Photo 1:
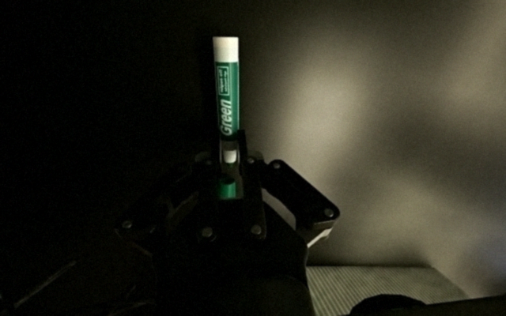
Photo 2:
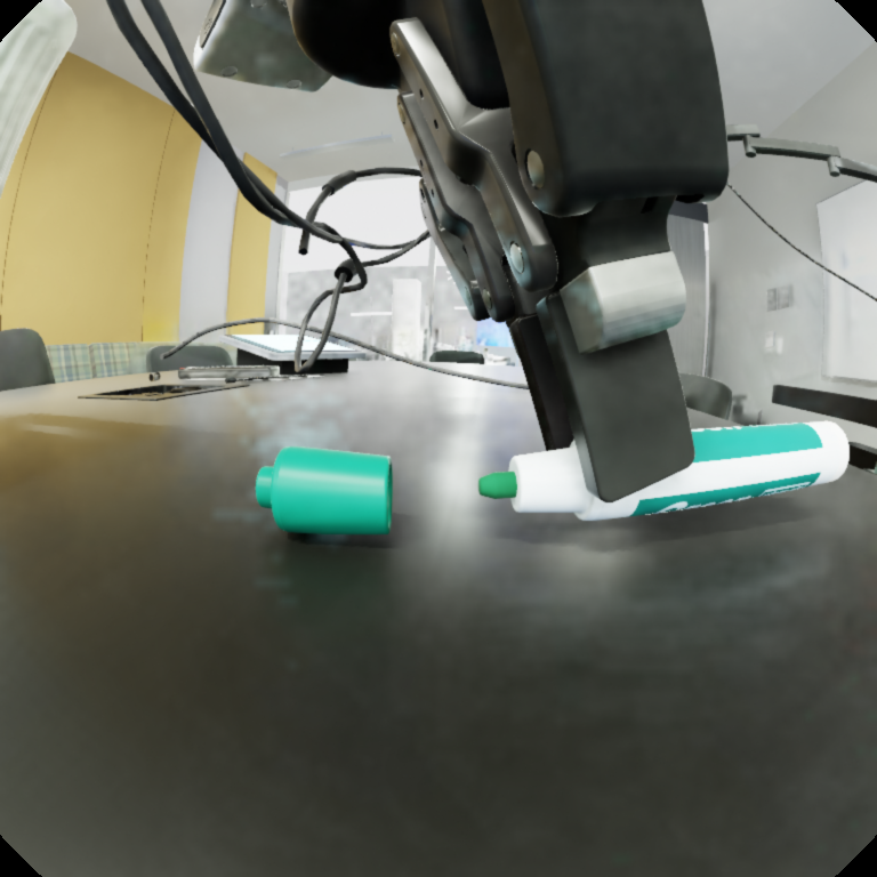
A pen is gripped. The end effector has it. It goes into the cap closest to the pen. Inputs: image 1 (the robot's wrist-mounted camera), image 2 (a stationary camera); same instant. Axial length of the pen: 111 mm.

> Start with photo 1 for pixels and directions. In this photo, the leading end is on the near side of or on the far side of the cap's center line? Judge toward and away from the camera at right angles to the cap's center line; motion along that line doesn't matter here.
near side

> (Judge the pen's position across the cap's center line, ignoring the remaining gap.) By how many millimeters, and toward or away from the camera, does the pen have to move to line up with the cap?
3.1 mm away from the camera.

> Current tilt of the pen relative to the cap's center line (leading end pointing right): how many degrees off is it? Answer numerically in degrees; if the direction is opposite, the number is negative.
1.2
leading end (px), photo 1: (230, 166)
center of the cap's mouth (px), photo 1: (226, 180)
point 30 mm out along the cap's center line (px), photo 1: (226, 153)
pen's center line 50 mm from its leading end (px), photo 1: (228, 116)
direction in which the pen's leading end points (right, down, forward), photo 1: [-0.02, 0.88, 0.47]
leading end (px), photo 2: (478, 486)
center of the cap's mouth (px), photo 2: (389, 495)
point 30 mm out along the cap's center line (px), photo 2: (535, 498)
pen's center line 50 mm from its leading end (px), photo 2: (690, 468)
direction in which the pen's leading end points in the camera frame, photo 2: [-1.00, 0.05, -0.05]
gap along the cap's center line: 17.4 mm
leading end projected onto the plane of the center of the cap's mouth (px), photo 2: (388, 484)
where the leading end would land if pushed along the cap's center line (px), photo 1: (230, 182)

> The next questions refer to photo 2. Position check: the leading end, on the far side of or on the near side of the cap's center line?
near side

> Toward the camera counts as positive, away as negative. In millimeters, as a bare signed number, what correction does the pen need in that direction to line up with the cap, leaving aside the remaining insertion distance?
-4.1
